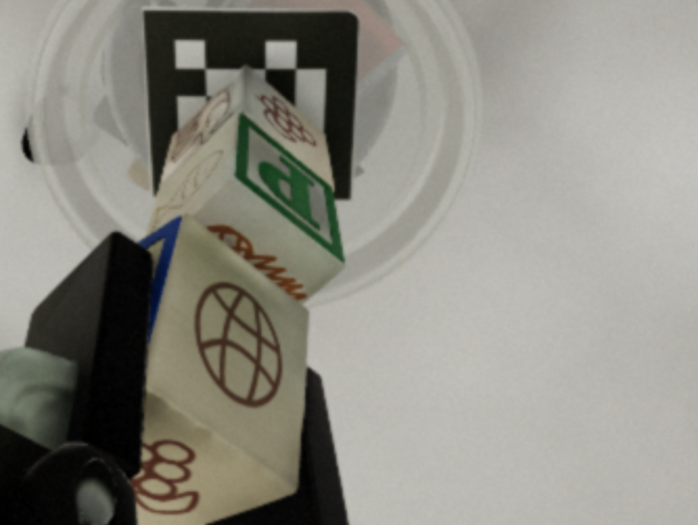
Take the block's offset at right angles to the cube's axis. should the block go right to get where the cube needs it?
yes
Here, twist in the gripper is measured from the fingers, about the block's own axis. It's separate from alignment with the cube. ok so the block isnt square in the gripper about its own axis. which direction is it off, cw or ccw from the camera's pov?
cw
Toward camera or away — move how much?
6.3 mm away from the camera.
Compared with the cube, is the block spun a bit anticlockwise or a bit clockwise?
clockwise
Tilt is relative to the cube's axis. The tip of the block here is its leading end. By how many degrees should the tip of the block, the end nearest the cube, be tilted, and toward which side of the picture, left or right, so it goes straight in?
4.2° to the left
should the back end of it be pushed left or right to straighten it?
right
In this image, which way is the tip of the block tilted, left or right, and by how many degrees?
Right, 4.2 degrees
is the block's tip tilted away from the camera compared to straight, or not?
no
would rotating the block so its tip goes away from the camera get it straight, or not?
yes
